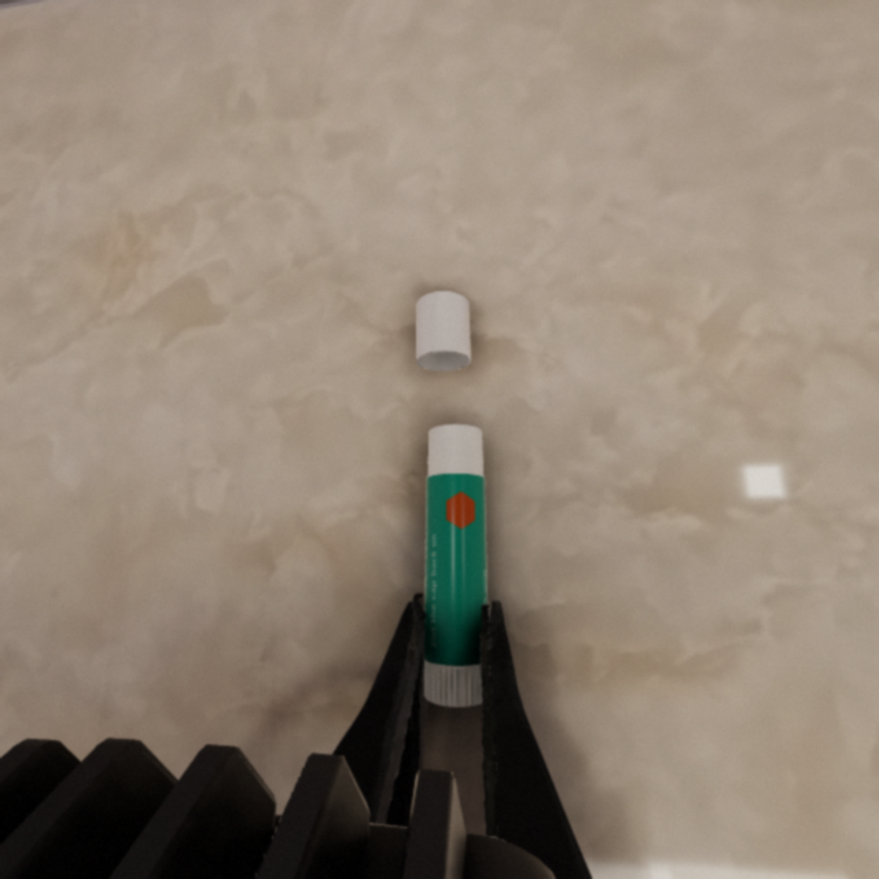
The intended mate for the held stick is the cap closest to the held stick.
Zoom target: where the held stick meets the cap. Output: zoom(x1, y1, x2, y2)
zoom(290, 250, 740, 700)
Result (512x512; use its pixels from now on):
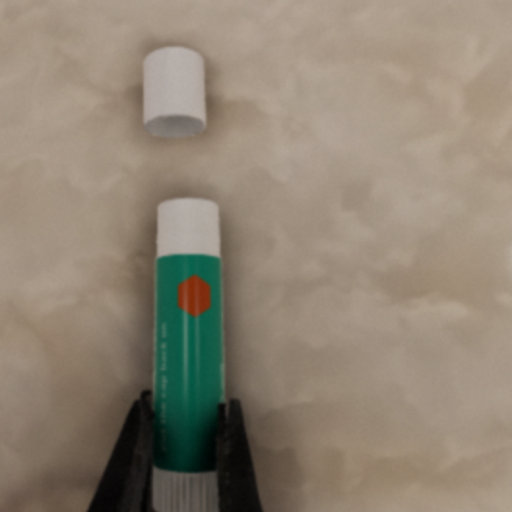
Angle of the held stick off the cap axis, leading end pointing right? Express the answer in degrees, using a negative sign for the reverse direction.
0.9
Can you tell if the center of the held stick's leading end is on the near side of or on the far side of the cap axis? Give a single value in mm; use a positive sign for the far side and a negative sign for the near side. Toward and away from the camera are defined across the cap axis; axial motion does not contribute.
-2
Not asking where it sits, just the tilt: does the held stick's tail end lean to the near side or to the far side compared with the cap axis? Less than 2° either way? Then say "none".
Near side
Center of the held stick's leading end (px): (188, 206)
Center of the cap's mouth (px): (174, 126)
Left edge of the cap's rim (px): (144, 127)
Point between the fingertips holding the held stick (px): (190, 413)
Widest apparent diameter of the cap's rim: 59 px
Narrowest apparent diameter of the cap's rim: 22 px
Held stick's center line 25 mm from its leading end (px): (188, 291)
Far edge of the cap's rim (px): (175, 137)
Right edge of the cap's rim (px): (204, 126)
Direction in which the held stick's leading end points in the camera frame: [0.01, -0.96, 0.27]
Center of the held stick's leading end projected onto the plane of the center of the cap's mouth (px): (186, 124)
